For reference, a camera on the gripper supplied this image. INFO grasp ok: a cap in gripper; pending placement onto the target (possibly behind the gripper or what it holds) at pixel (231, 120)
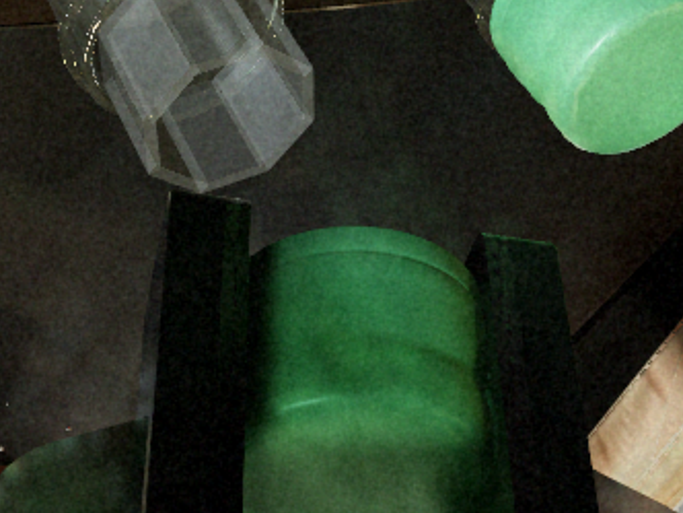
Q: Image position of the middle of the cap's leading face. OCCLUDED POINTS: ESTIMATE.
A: [350, 310]
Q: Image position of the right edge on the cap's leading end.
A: [477, 280]
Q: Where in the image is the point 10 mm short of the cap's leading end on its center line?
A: [352, 400]
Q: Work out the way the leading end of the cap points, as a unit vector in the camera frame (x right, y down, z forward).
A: [-0.04, -0.65, 0.76]
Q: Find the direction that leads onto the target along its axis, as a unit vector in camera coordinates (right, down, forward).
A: [-0.45, -0.59, 0.68]
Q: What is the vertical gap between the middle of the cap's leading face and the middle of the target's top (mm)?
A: 25.7
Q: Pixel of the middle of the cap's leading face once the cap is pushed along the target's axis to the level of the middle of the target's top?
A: [248, 134]
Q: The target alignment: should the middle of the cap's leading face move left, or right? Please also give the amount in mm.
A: 0.9 mm left
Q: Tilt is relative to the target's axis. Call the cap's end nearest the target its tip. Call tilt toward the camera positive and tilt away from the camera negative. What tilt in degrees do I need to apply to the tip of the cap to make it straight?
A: +8°
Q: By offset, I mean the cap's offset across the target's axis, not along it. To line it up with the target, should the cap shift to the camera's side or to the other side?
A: the camera's side
